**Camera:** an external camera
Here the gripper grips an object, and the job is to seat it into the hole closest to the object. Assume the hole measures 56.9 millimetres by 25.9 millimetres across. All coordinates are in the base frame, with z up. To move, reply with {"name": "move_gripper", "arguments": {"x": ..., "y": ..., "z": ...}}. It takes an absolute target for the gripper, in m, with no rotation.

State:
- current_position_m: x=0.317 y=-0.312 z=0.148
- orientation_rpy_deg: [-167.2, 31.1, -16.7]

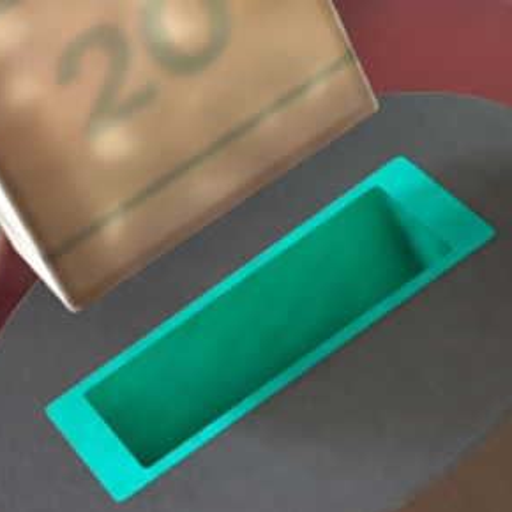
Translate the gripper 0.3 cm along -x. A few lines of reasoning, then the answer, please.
Now at x=0.317 y=-0.312 z=0.148
Move by x=-0.003 y=0.000 z=0.000
x: 0.317 - 0.003 = 0.314
y: -0.312 + 0.000 = -0.312
z: 0.148 + 0.000 = 0.148
Final answer: {"name": "move_gripper", "arguments": {"x": 0.314, "y": -0.312, "z": 0.148}}
